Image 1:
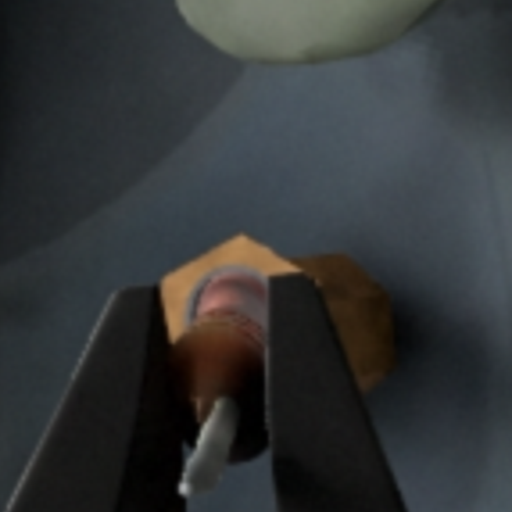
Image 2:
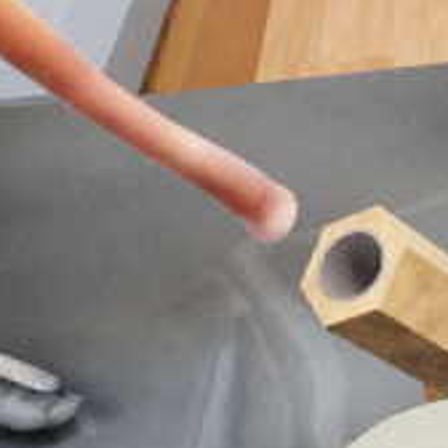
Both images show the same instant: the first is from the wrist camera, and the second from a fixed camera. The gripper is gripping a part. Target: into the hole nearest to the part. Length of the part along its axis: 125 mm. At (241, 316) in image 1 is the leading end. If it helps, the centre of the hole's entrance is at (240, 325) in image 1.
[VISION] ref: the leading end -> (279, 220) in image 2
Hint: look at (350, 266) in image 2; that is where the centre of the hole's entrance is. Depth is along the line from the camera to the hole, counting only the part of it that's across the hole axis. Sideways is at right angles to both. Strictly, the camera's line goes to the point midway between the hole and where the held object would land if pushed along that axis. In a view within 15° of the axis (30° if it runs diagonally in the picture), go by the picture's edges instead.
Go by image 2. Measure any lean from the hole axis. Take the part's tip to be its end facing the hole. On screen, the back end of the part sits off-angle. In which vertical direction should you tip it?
Down
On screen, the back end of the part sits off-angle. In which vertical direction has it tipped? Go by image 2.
Up
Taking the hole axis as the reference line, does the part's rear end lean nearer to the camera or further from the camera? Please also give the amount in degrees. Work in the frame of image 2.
Further, 7.2°
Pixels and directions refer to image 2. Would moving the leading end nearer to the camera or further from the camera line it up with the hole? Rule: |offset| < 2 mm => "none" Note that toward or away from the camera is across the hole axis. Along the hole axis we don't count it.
none
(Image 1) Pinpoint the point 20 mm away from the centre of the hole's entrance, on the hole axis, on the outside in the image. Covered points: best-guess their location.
(240, 314)
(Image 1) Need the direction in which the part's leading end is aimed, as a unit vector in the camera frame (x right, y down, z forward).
[0.04, 0.18, 0.98]
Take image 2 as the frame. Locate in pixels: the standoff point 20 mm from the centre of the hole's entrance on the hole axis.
(278, 220)
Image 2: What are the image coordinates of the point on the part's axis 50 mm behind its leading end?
(36, 46)
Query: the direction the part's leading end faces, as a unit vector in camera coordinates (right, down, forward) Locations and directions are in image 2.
[0.62, 0.39, 0.68]
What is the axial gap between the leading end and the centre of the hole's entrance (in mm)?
19.7 mm
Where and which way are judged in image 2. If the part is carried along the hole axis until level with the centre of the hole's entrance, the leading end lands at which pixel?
(349, 265)
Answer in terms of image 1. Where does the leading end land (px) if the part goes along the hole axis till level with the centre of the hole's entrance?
(241, 328)
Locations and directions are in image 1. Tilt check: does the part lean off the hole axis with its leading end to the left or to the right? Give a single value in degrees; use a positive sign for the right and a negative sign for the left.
+0.8
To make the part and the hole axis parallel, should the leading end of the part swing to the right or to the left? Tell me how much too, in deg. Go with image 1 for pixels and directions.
Left, 0.8°
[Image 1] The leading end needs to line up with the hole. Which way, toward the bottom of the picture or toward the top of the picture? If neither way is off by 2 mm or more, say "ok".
ok
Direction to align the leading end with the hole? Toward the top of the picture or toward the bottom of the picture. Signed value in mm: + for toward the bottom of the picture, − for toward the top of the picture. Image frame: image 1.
-0.3
